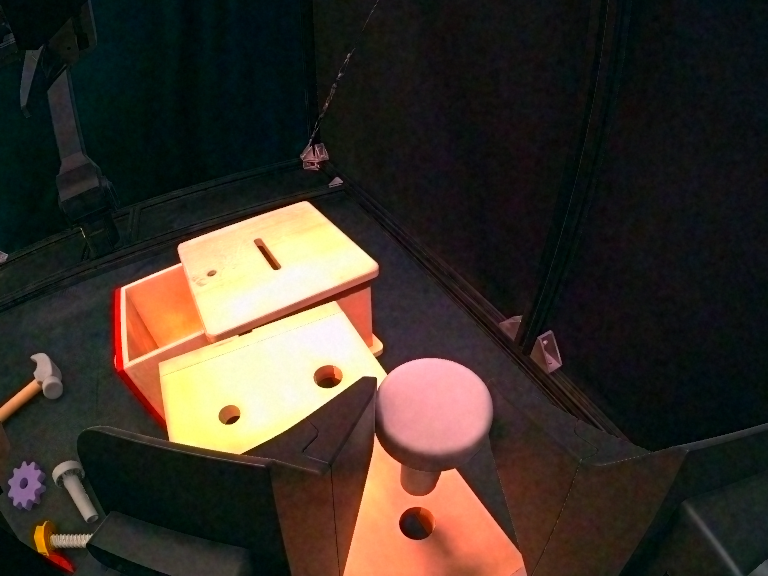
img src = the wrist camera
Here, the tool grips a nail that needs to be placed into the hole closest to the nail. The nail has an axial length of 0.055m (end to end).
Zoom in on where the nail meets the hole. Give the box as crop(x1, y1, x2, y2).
crop(310, 370, 490, 550)
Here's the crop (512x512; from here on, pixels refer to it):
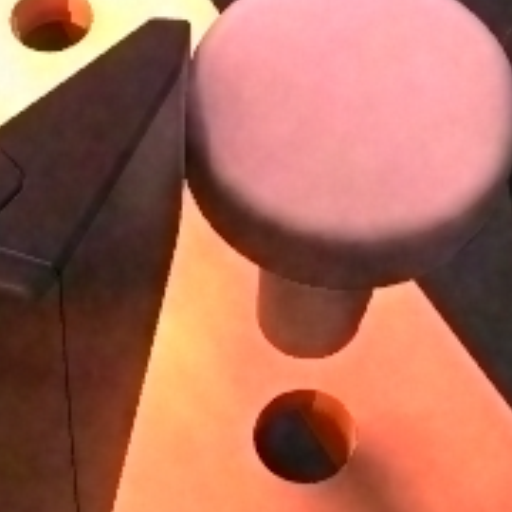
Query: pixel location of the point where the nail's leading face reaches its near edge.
(296, 359)
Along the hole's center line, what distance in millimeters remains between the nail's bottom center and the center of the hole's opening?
30.2 mm
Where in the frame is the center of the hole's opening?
(305, 435)
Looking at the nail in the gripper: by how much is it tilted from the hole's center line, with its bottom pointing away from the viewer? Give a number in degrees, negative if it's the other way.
-1
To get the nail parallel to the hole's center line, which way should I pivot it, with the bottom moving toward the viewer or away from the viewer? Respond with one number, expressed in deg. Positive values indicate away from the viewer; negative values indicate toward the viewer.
1
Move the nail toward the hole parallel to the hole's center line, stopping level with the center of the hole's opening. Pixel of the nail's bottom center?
(294, 379)
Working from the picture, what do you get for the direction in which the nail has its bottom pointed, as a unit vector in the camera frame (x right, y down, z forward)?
[-0.01, 0.78, 0.63]
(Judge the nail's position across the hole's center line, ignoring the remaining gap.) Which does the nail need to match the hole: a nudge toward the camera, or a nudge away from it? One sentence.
It needs a nudge toward the camera.
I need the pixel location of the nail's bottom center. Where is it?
(308, 313)
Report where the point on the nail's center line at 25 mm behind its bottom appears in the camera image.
(326, 232)
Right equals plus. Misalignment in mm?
-3.8 mm
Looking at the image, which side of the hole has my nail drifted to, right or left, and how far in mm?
Left, 3.8 mm
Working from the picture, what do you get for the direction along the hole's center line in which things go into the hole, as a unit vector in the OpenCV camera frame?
[0.00, 0.77, 0.64]
